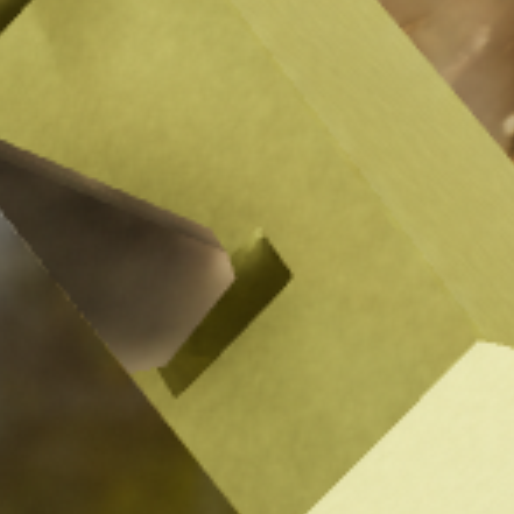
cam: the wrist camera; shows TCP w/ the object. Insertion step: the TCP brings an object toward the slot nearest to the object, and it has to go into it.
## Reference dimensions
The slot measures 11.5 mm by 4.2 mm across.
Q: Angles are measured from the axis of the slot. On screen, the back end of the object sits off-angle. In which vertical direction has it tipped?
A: Up

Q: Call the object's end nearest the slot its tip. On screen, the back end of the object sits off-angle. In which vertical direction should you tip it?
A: Down

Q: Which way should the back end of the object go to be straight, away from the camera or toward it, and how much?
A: Toward the camera, 8 degrees.

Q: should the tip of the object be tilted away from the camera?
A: yes

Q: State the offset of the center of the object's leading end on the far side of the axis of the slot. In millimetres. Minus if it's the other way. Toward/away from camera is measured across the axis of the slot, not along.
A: -0.6

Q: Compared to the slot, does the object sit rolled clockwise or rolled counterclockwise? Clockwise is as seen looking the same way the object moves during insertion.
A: Counterclockwise

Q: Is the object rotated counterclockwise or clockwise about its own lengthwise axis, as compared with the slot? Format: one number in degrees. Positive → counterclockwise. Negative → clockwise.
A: +5

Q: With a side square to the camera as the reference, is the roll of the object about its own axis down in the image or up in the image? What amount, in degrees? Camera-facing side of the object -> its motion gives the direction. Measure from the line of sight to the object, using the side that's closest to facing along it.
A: Down, 30°

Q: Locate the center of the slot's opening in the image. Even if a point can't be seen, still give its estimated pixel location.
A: (217, 313)

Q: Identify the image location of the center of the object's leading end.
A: (193, 309)

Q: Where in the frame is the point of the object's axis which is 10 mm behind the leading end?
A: (86, 271)

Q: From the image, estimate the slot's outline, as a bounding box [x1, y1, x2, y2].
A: [143, 226, 294, 401]

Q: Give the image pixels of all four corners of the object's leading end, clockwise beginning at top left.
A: (228, 243), (246, 268), (157, 377), (141, 350)

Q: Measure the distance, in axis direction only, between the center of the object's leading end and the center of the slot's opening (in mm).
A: 3.7 mm

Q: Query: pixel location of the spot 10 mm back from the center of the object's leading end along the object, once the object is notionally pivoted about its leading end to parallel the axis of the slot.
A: (99, 290)

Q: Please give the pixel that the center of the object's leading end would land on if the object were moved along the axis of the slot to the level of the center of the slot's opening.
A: (224, 316)

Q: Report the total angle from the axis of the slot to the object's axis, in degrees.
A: 9°
